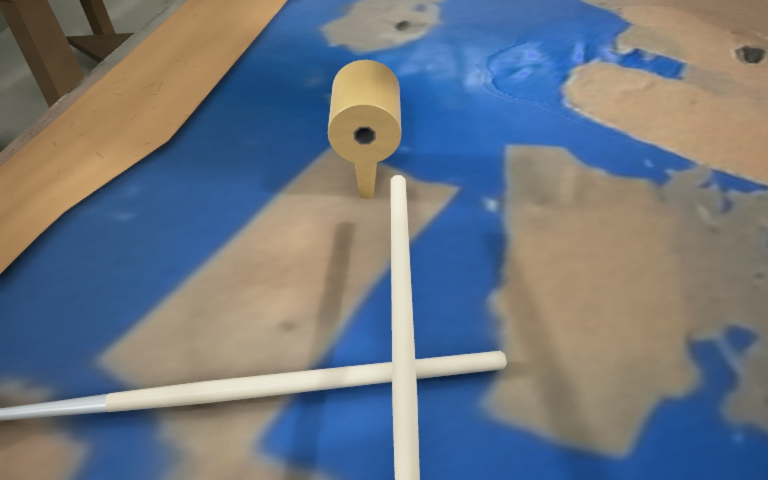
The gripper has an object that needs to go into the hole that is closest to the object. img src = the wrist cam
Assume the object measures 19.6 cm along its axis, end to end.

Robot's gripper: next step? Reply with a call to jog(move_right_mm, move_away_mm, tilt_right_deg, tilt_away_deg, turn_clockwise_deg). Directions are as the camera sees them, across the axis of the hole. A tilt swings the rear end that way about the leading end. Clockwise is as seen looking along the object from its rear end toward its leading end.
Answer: jog(-14.1, -8.7, 0, 6, 0)
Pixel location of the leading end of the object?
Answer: x=397, y=180
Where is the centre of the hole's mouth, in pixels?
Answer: x=364, y=135
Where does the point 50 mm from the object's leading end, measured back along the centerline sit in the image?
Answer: x=400, y=262
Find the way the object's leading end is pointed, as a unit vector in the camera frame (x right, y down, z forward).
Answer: [0.00, -0.66, 0.75]
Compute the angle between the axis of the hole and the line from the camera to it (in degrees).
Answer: 36°
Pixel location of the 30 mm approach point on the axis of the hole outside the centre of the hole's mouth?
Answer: x=363, y=181
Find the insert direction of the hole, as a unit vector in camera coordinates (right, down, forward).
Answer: [0.00, -0.73, 0.69]
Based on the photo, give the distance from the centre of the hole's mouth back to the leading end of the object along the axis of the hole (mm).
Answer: 19 mm
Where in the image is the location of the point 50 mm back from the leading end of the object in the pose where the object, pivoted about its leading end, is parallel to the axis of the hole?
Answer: x=400, y=272
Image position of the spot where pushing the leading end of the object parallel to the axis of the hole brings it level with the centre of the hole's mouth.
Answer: x=397, y=151
